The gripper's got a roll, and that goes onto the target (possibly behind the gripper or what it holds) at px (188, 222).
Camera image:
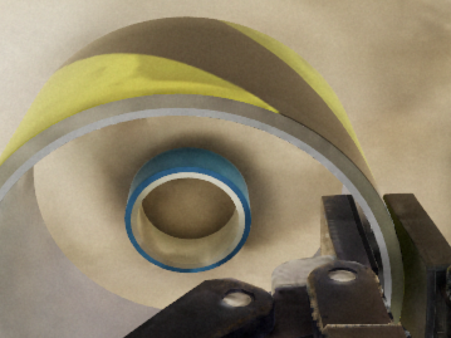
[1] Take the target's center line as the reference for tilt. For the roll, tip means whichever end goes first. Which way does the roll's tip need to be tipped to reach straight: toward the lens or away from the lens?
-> Toward the lens, by 3°.
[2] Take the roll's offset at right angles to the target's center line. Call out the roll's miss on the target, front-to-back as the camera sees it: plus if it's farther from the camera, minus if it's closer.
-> -16.0 mm
